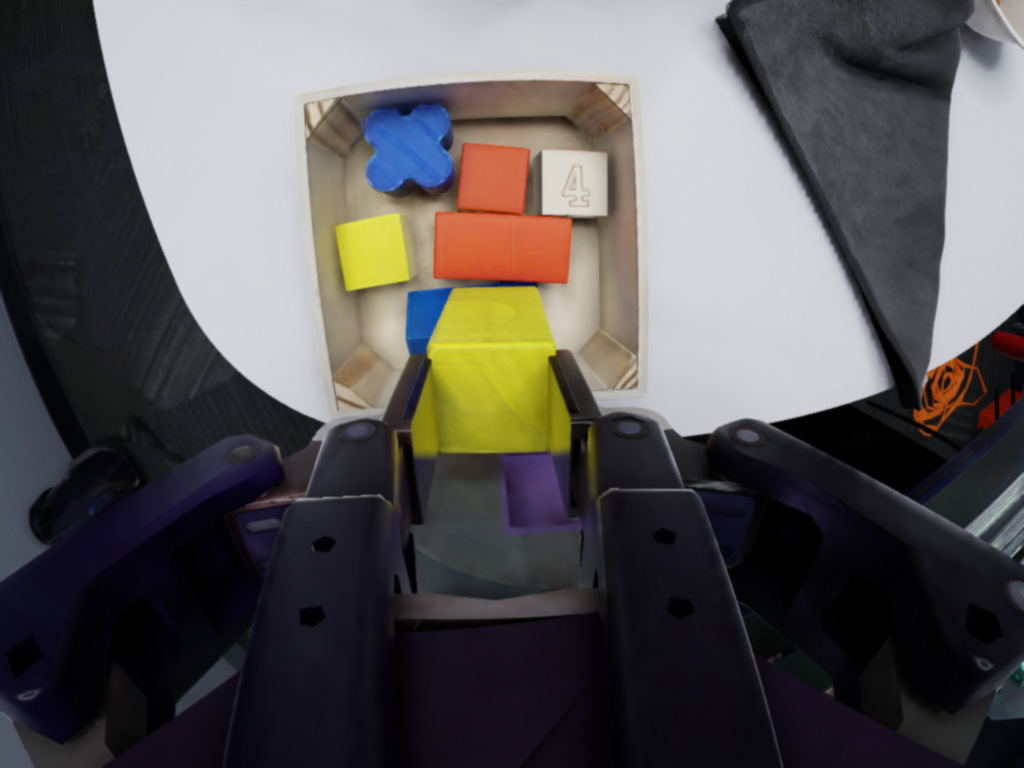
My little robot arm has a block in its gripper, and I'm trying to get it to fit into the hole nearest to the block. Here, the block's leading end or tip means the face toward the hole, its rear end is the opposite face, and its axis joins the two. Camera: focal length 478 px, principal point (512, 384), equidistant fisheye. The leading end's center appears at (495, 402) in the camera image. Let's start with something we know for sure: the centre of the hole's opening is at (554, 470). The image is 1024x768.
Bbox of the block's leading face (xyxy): [435, 365, 552, 455]
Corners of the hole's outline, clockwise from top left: (500, 433), (585, 429), (629, 519), (509, 527)
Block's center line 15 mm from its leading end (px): (494, 355)
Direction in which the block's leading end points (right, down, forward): [0.01, 0.91, 0.41]
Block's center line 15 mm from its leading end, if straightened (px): (494, 354)
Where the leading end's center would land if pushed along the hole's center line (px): (497, 477)
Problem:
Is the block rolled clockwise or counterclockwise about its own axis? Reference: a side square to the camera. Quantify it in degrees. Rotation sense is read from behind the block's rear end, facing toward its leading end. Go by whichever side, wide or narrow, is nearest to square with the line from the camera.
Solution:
1.3 degrees clockwise
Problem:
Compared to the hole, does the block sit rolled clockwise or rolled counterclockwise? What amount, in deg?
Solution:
2.6 degrees clockwise
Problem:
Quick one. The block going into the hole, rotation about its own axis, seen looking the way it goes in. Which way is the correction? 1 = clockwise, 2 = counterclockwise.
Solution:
2
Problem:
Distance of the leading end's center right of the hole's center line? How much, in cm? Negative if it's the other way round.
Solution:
-1.87
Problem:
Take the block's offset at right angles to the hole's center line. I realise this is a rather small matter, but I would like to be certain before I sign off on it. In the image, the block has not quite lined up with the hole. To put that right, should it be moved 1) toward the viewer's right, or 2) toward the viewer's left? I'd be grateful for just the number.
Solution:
1
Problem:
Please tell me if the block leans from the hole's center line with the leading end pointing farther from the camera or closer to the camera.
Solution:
Farther
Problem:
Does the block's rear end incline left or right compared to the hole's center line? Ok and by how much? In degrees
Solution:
0.5 degrees right
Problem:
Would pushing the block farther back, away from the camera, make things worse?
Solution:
No
